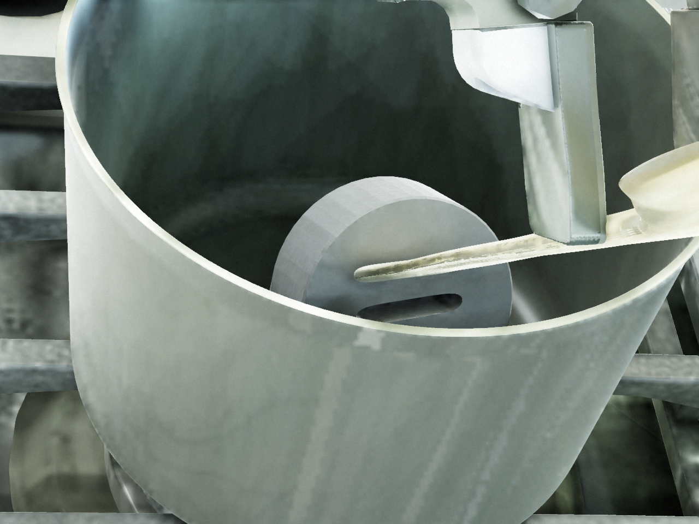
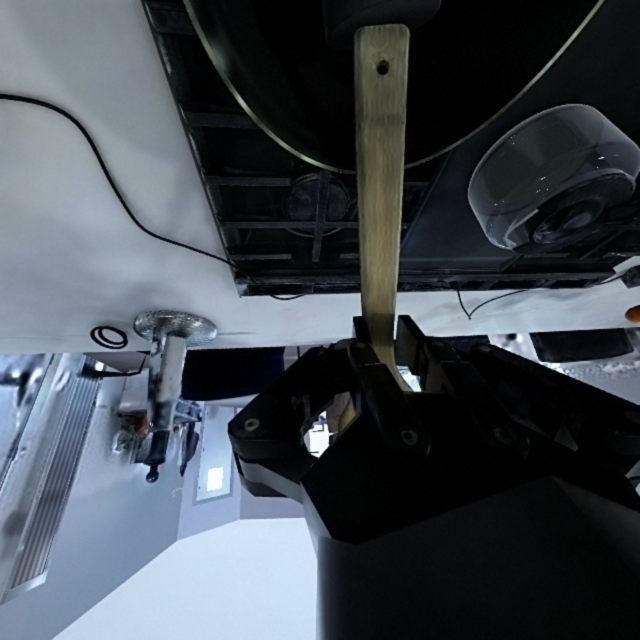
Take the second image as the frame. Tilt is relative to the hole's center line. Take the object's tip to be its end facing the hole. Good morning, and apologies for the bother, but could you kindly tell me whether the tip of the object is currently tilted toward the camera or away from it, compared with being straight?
Away
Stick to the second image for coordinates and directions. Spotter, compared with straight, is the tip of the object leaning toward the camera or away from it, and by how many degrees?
Away from the camera, 21.3°
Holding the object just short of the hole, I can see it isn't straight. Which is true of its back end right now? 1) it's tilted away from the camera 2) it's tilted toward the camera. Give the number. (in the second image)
2
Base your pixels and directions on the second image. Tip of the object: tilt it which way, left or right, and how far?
1.7° to the left
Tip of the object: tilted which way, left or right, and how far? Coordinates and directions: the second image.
1.7° to the right
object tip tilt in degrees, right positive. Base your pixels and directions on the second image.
1.7
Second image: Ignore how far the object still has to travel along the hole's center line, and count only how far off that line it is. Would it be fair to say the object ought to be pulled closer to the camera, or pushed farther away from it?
pushed
